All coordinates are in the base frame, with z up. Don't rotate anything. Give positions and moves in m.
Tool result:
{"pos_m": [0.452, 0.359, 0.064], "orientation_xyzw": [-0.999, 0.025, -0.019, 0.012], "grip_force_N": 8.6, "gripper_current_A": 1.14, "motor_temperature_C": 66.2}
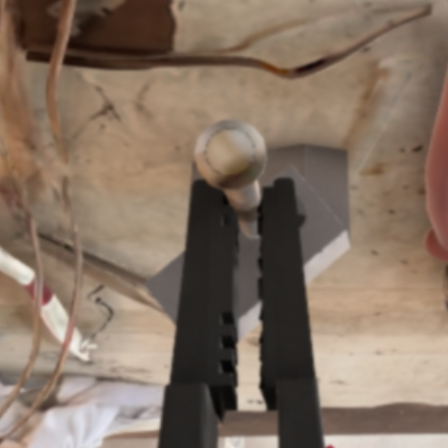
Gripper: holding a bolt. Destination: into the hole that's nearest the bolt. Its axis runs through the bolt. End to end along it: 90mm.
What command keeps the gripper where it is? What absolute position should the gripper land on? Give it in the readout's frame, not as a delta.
[0.452, 0.359, 0.064]
